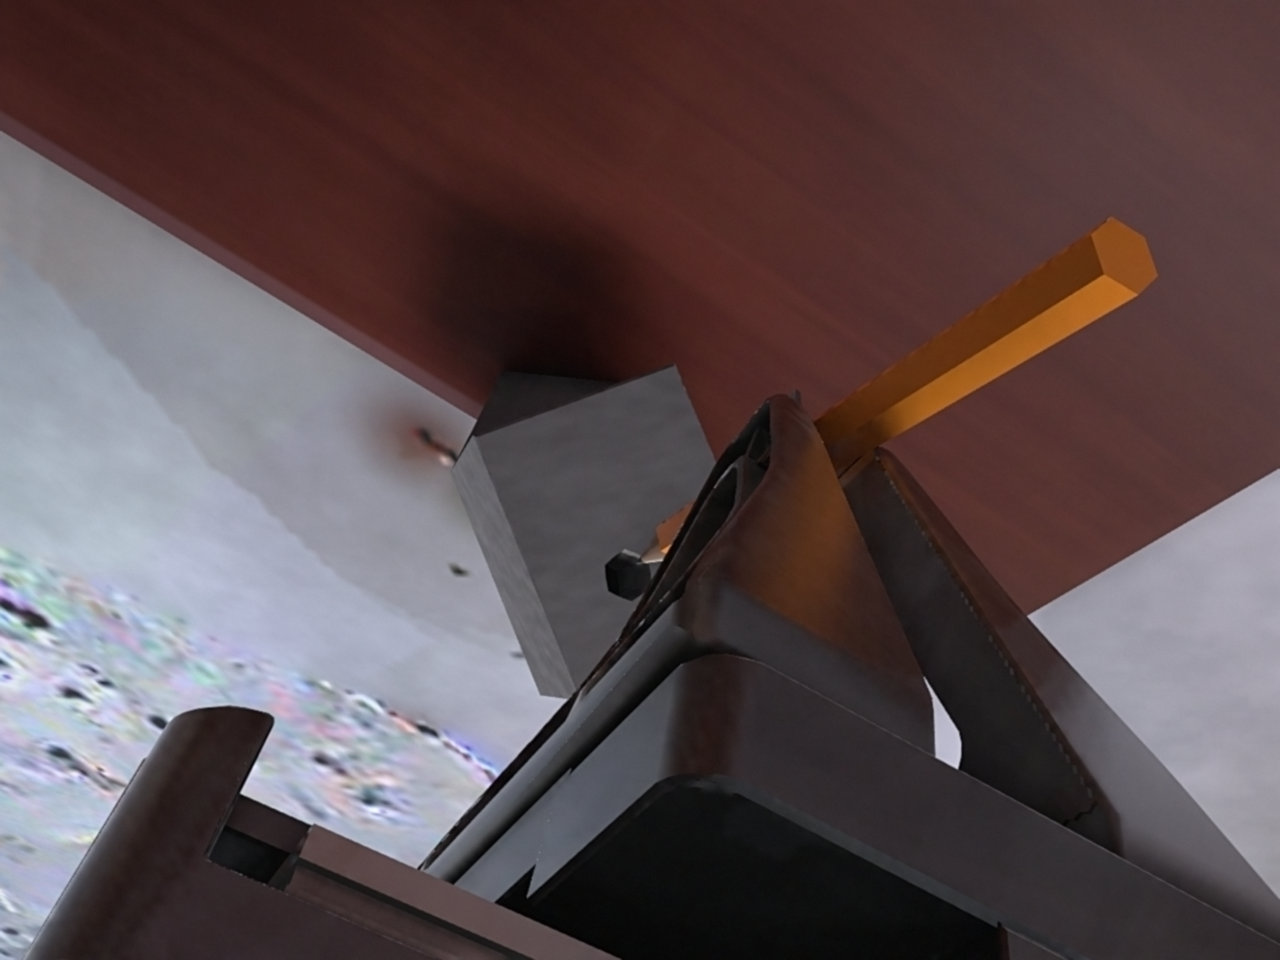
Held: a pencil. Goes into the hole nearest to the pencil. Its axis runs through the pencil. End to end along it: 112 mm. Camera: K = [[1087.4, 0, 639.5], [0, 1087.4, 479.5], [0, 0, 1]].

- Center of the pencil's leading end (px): (636, 563)
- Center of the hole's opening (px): (628, 575)
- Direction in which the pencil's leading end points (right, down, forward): [-0.39, 0.31, 0.87]
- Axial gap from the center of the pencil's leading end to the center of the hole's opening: 15 mm
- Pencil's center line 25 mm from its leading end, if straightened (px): (678, 548)
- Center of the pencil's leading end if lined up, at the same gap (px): (649, 568)
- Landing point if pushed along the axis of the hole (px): (615, 570)

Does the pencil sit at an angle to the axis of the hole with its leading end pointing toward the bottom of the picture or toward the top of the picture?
Down

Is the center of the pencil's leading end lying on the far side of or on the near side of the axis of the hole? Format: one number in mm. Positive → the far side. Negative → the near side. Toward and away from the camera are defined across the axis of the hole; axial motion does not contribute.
-2

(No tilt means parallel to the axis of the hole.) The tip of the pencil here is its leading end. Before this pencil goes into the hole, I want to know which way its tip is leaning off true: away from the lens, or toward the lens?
Toward the lens
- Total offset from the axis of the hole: 3 mm
